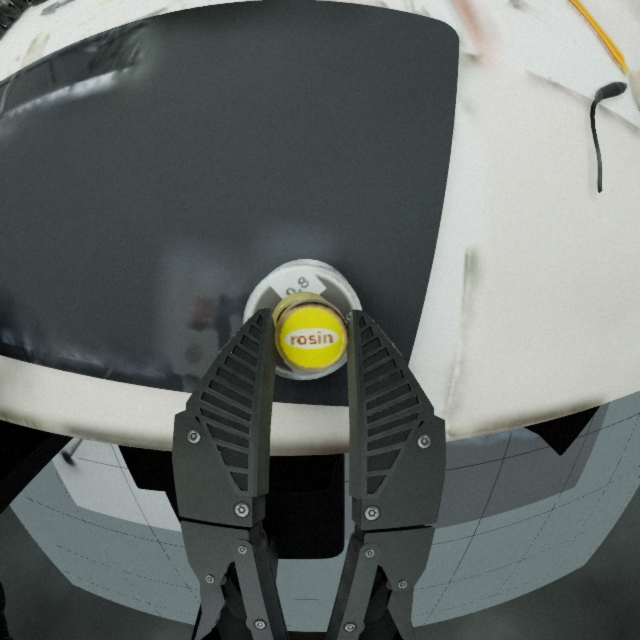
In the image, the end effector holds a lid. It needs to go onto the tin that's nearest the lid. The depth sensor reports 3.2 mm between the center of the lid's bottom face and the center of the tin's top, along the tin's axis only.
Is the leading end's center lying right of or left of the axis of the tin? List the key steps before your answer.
Leading end at (312, 333), tin at (302, 329)
Gap along the axis ≈ 3.2 mm
Pushed straight on, it lands at (312, 331)
Its miss has a component of 9.3 px right
Scale that way ≈ 2.31 px/mm
Offset = 9.3 / 2.31 = 4.0 mm
Answer: Right
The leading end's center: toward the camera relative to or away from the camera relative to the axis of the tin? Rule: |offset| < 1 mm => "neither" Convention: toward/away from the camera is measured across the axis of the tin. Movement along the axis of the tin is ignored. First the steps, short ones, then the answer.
Leading end at (312, 333), tin at (302, 329)
Gap along the axis ≈ 3.2 mm
Pushed straight on, it lands at (312, 331)
Its miss has a component of 0.5 px away from the camera
Scale that way ≈ 2.21 px/mm
Offset = 0.5 / 2.21 = 0.2 mm
Answer: neither
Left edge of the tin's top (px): (272, 326)
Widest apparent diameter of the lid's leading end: 70 px
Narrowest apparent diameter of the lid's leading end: 67 px
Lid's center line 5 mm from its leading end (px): (311, 336)
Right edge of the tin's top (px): (333, 332)
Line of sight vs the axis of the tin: 17°
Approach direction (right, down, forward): [-0.01, -0.25, 0.97]
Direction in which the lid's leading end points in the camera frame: [0.00, -0.26, 0.96]
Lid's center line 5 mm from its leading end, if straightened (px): (311, 336)
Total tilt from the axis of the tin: 1°
